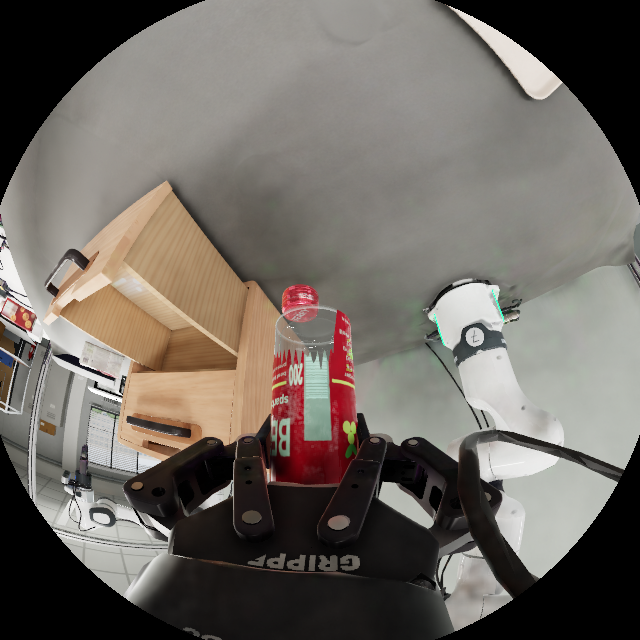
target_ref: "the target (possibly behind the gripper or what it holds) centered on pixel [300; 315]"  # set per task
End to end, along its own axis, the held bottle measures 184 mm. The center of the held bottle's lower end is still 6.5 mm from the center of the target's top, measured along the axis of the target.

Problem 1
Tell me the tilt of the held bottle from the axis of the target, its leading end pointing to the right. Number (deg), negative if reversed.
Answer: 0.1
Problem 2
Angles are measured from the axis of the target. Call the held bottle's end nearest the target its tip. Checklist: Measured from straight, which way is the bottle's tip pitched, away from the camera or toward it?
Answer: The tip is pitched 2.7° away from the camera.
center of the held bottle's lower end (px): (312, 322)
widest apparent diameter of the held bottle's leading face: 68 px
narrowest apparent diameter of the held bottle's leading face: 37 px
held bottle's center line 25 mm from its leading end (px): (312, 354)
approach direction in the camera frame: [-0.02, -0.86, 0.50]
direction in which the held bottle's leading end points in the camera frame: [-0.02, -0.84, 0.54]
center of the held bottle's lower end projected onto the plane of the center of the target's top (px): (312, 315)
